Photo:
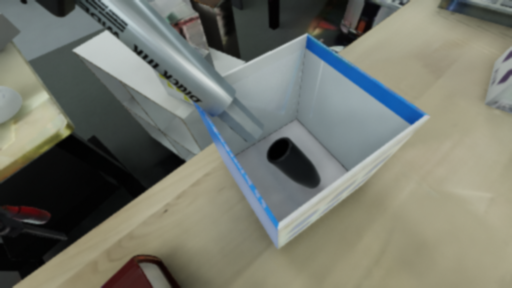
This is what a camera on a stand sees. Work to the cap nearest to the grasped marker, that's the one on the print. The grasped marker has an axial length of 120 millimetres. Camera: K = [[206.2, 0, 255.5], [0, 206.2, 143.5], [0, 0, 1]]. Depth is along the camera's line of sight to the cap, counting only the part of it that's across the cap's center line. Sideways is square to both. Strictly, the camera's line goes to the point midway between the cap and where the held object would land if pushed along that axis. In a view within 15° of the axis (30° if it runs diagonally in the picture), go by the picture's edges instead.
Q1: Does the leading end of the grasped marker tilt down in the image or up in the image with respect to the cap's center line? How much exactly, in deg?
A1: 0 deg

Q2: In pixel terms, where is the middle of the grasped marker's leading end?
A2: (254, 132)

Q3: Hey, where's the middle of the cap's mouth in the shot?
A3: (278, 149)

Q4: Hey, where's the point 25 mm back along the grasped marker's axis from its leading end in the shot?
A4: (227, 108)

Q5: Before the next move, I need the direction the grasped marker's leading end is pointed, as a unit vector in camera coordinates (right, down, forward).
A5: [0.64, 0.56, 0.52]

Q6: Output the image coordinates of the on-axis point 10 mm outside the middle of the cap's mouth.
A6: (269, 141)

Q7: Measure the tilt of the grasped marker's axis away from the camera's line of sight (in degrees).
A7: 61

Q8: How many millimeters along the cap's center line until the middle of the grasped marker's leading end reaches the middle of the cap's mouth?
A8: 22.7 mm
